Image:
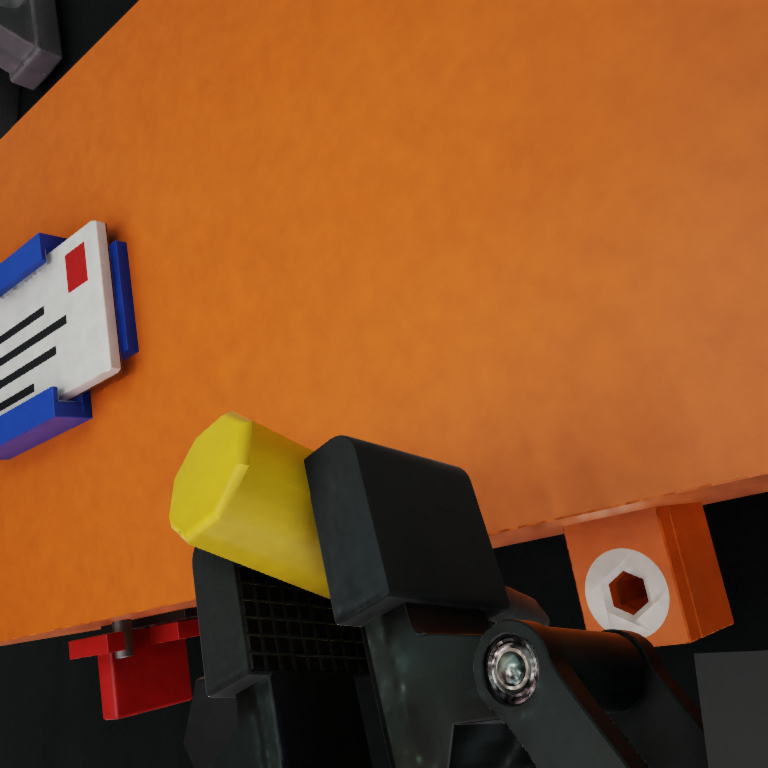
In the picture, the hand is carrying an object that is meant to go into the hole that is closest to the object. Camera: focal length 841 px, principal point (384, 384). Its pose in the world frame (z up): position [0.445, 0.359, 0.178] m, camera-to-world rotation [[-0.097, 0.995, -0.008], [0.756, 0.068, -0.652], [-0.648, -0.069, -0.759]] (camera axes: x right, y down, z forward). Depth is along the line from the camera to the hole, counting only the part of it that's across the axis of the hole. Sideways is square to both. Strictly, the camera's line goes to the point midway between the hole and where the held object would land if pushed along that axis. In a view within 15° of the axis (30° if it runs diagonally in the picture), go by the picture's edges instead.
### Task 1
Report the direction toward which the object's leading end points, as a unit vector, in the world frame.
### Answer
[0.36, 0.24, -0.90]
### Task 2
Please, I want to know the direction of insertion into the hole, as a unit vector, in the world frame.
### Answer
[0.00, 0.00, -1.00]
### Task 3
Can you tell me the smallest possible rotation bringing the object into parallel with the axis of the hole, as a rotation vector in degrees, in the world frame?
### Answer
[-14, 21, 0]
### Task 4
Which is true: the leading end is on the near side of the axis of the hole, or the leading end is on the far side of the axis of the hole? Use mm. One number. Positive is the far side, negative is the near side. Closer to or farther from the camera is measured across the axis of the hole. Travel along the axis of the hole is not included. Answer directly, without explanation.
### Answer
-1.6
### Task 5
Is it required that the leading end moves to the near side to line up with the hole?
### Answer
no
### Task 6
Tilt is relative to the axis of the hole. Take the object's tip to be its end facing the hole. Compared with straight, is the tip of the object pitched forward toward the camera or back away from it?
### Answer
The tip is pitched forward toward the camera.
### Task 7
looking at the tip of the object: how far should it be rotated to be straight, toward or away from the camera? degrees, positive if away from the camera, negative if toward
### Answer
+3°
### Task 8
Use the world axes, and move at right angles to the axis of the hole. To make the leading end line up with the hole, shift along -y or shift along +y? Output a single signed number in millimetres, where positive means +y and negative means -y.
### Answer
-1.9
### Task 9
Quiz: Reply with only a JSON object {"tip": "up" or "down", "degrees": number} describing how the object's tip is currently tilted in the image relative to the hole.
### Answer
{"tip": "down", "degrees": 25}
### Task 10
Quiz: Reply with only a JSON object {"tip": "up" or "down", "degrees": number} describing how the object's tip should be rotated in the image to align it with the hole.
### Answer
{"tip": "up", "degrees": 25}
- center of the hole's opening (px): (625, 593)
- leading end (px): (544, 623)
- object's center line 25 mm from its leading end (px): (415, 566)
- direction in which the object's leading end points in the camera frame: [0.73, 0.43, 0.52]
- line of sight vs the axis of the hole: 26 degrees
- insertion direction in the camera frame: [0.65, 0.07, 0.76]
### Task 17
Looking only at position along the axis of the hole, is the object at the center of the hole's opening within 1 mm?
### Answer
no
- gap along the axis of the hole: 30.6 mm
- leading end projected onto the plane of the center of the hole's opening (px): (636, 596)
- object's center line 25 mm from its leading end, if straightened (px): (436, 655)
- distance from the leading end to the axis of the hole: 1.9 mm
